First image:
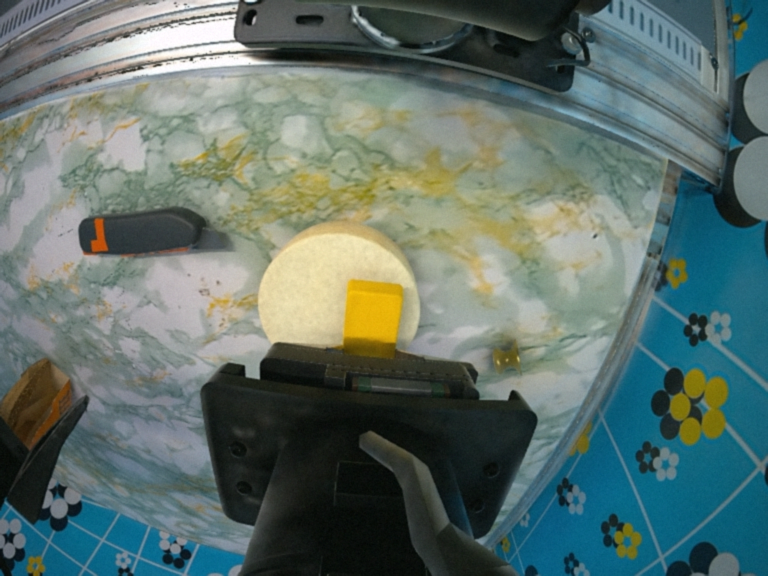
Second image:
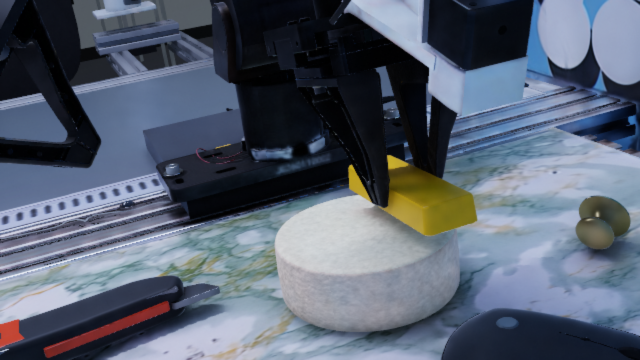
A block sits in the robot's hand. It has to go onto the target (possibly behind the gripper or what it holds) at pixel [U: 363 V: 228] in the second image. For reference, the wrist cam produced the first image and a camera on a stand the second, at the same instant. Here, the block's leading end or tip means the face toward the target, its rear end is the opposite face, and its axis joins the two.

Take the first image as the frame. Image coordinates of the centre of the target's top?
(336, 315)

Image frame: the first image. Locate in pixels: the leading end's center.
(367, 354)

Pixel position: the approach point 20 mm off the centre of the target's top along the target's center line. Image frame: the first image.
(333, 332)

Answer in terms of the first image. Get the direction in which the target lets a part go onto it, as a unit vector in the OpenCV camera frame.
[-0.02, -0.40, 0.92]

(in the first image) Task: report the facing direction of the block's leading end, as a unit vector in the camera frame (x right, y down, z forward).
[-0.03, -0.35, 0.94]

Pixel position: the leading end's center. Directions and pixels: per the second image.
(408, 204)

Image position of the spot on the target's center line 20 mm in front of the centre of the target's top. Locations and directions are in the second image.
(360, 195)

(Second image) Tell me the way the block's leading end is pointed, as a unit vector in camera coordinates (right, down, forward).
[0.14, 0.94, 0.31]

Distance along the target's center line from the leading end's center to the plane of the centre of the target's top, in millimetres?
15 mm

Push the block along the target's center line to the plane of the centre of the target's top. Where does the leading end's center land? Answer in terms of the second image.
(410, 228)

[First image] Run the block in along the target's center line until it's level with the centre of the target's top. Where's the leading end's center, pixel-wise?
(367, 341)

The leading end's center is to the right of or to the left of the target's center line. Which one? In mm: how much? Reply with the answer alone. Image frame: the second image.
25 mm right

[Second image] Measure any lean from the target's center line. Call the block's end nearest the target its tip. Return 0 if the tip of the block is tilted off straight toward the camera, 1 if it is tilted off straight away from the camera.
0

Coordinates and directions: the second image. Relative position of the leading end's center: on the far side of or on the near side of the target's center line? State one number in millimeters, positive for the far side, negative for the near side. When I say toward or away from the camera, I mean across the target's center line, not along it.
-6

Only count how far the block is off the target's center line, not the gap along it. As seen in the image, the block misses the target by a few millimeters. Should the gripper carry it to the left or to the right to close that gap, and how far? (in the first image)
To the left, 21 mm
